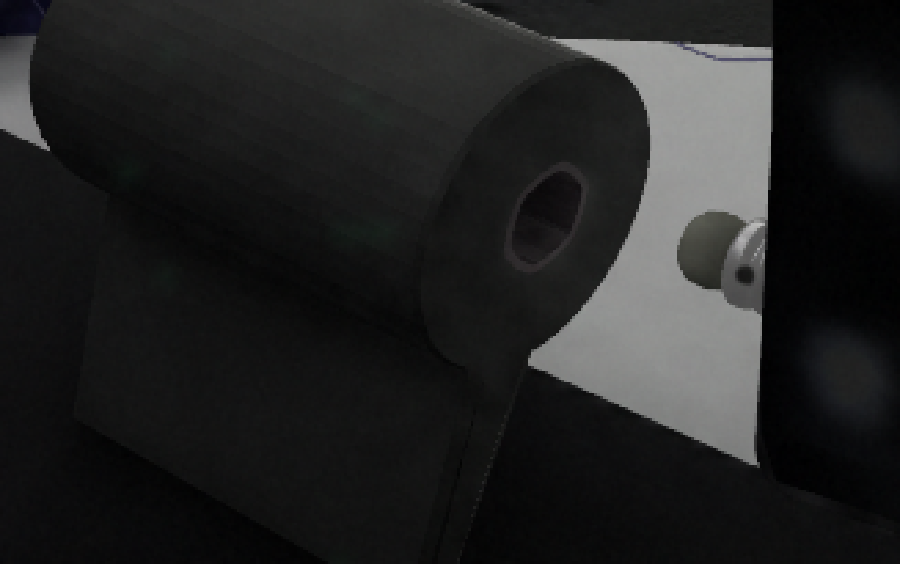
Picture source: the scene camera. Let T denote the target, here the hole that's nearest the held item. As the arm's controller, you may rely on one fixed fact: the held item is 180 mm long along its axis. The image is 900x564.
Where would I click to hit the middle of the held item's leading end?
(685, 239)
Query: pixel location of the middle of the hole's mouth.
(547, 217)
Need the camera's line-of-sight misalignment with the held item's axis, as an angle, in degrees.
61°
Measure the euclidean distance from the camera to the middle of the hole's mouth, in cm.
11.0 cm
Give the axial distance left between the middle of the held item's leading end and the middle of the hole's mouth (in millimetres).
13 mm
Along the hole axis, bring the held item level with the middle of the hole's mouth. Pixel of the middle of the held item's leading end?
(555, 180)
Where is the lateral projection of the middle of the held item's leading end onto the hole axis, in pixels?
(676, 276)
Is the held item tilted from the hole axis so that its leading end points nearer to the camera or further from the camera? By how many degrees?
further, 3°
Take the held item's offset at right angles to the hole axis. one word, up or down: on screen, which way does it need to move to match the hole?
down
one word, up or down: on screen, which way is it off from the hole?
up
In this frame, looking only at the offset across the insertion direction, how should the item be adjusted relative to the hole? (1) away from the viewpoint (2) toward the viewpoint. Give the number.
1
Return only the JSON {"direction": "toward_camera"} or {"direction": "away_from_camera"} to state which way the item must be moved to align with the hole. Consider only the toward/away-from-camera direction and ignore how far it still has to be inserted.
{"direction": "away_from_camera"}
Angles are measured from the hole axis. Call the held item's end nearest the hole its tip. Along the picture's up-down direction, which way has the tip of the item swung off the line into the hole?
Downward
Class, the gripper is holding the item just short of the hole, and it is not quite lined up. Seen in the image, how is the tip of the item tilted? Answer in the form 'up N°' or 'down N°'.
down 4°
